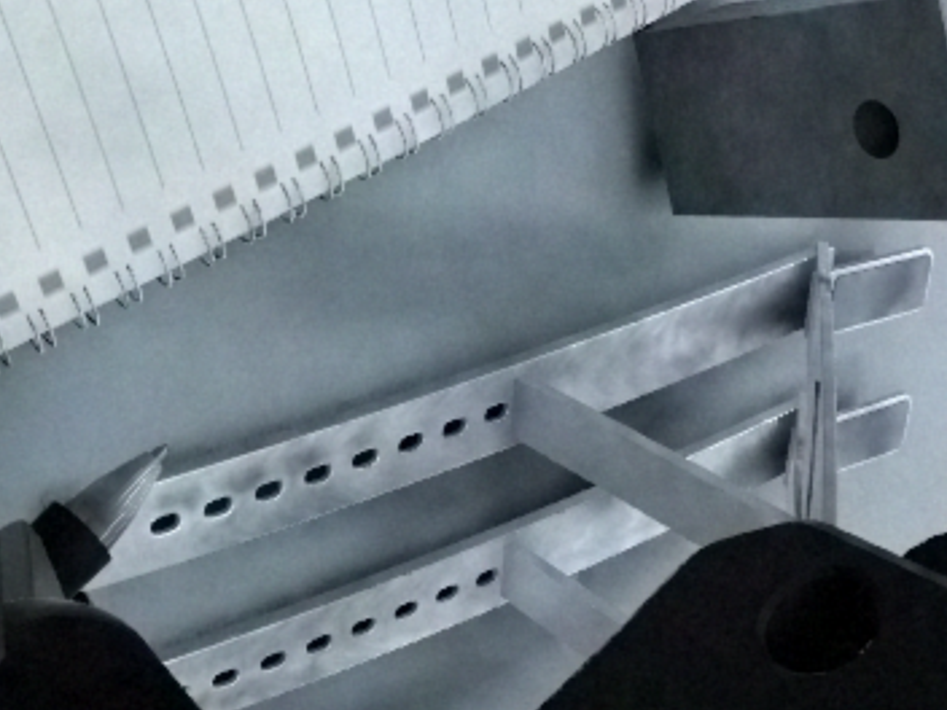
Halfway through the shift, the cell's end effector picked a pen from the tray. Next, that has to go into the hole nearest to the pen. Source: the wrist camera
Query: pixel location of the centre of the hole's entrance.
(876, 129)
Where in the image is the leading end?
(168, 444)
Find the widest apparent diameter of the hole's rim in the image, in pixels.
60
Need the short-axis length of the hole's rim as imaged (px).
43
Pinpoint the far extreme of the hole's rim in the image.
(856, 138)
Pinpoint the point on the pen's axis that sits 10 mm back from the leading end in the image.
(117, 496)
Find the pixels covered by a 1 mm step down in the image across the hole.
5.3
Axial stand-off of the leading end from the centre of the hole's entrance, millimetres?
154 mm
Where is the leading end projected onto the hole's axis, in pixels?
(162, 427)
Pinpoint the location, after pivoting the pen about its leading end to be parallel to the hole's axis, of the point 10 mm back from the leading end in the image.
(101, 470)
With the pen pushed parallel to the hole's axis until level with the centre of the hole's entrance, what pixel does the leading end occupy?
(880, 142)
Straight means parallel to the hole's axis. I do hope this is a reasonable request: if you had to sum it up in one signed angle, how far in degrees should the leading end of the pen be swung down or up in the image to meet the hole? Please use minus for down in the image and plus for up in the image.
-24°
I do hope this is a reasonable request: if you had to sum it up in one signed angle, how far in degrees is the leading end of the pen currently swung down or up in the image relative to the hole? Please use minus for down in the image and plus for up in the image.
+24°
